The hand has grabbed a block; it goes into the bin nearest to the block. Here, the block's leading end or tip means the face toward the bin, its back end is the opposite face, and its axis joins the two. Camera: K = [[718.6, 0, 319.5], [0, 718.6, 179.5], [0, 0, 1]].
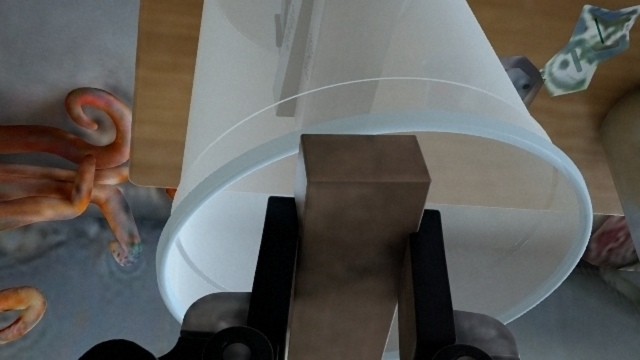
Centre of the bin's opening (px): (376,272)
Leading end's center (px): (337,255)
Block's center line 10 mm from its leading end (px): (343,287)
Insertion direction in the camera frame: [-0.11, -0.77, 0.63]
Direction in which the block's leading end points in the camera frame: [-0.12, -0.67, 0.73]
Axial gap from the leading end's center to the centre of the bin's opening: 6.3 mm
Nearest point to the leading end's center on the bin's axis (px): (380,292)
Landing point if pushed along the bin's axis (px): (334,233)
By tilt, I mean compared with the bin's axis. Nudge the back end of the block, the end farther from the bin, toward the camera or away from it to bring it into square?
Away from it
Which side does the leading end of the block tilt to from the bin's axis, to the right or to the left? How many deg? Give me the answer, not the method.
1 deg left
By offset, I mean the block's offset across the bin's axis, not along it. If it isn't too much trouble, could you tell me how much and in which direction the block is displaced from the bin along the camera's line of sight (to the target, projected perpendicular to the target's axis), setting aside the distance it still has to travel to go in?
21.4 mm toward the camera
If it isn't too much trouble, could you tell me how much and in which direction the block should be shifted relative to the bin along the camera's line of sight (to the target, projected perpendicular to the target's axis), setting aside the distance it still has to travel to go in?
21.4 mm away from the camera
